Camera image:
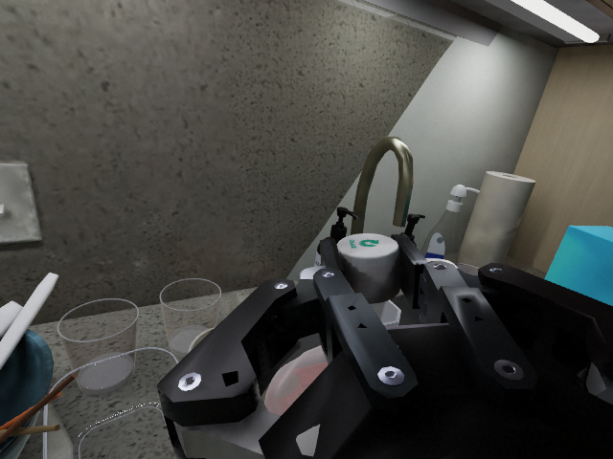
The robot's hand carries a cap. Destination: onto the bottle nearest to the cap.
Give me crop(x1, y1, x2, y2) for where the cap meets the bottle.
crop(300, 220, 420, 340)
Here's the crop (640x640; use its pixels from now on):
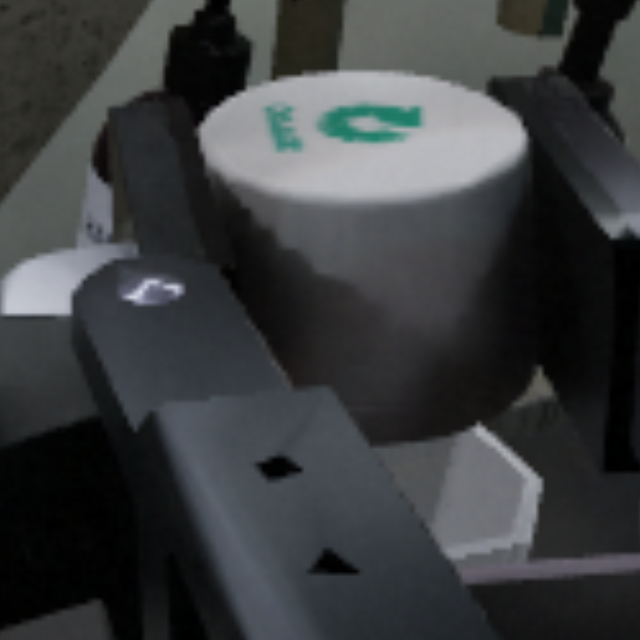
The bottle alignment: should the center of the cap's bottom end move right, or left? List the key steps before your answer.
Leading end at (359, 350), bottle at (398, 467)
Gap along the axis ≈ 6.7 mm
Pushed straight on, it lands at (345, 409)
Its miss has a component of 64.7 px left
Scale that way ≈ 10.91 px/mm
Offset = 64.7 / 10.91 = 5.9 mm
Answer: right
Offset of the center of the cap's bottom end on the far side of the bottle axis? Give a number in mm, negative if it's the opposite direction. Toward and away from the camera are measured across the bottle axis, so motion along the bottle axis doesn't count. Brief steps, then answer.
Leading end at (359, 350), bottle at (398, 467)
Gap along the axis ≈ 6.7 mm
Pushed straight on, it lands at (345, 409)
Its miss has a component of 41.1 px farther from the camera
Scale that way ≈ 5.58 px/mm
Offset = 41.1 / 5.58 = 7.4 mm
Answer: 7.4
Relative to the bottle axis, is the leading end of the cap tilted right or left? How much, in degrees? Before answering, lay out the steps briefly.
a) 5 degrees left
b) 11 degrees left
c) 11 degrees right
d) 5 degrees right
Leading end at (359, 350)
20 mm back along its center line: (361, 161)
If it were straight, that would be at (403, 163)
The difference has a component of 41.0 px left
At about 11.21 px/mm, that's 41.0 / 11.21 = 3.7 mm
Its tail end leans asin(3.7 / 20) = 11° that way, so its leading end points right
Answer: c
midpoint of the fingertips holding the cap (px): (334, 181)
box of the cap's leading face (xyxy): [187, 269, 536, 448]
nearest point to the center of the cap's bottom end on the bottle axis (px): (413, 406)
